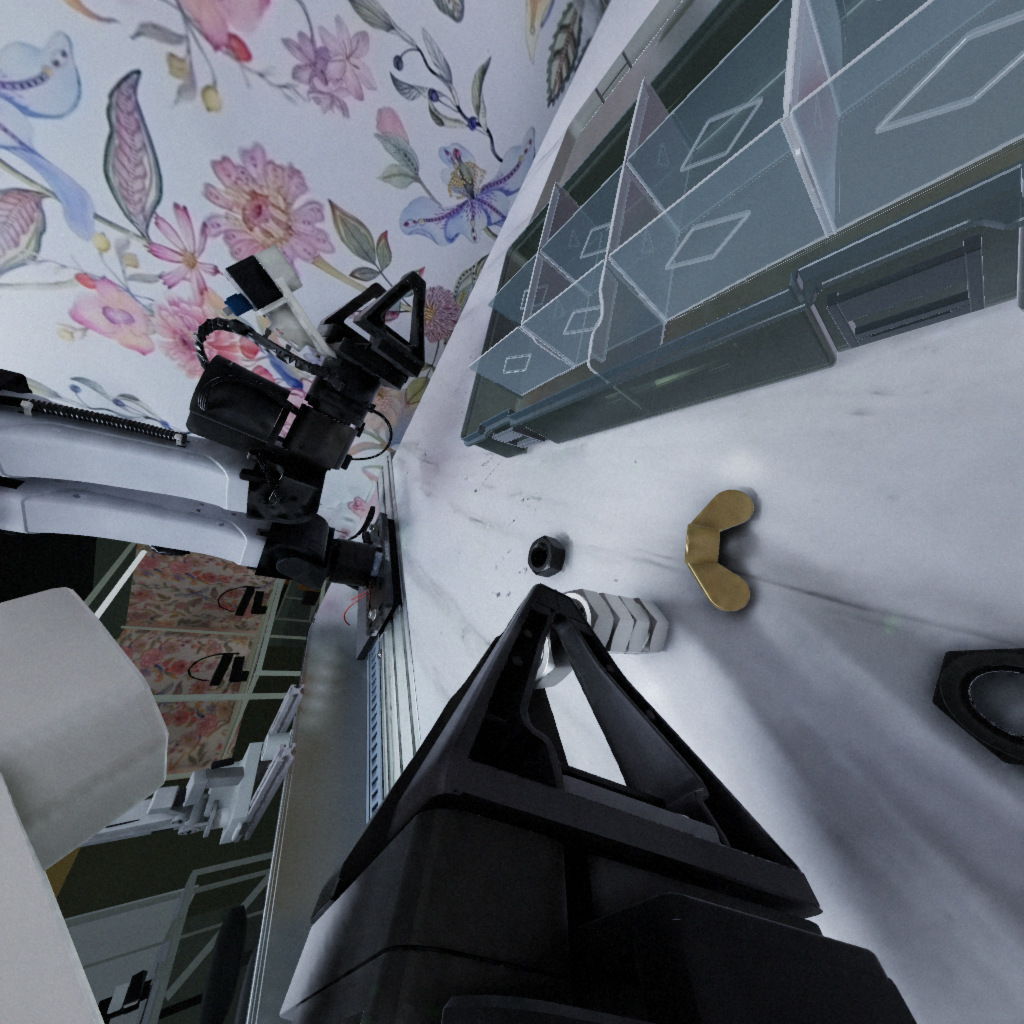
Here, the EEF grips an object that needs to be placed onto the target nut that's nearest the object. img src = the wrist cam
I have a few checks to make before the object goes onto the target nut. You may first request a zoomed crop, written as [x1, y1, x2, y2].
[440, 500, 680, 740]
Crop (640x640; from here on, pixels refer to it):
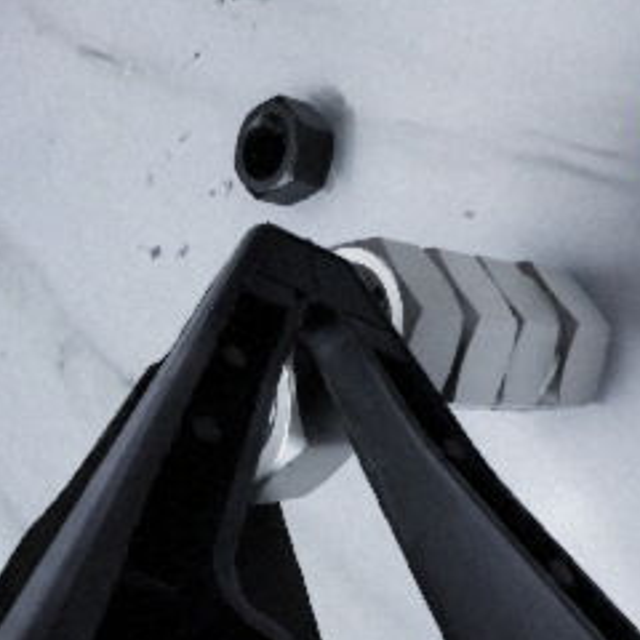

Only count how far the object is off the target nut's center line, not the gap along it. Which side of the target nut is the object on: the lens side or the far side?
the lens side

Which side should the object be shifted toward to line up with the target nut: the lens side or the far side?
the far side

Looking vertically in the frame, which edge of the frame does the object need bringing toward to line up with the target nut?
The top edge

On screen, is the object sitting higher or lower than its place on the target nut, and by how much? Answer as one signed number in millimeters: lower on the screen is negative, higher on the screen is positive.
-10 mm

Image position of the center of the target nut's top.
(345, 318)

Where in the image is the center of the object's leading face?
(301, 385)

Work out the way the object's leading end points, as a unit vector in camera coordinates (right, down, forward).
[0.80, 0.18, 0.57]

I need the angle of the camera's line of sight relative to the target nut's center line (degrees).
44

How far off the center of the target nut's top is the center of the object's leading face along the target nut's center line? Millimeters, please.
15 mm

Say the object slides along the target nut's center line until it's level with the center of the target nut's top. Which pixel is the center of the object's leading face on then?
(375, 391)
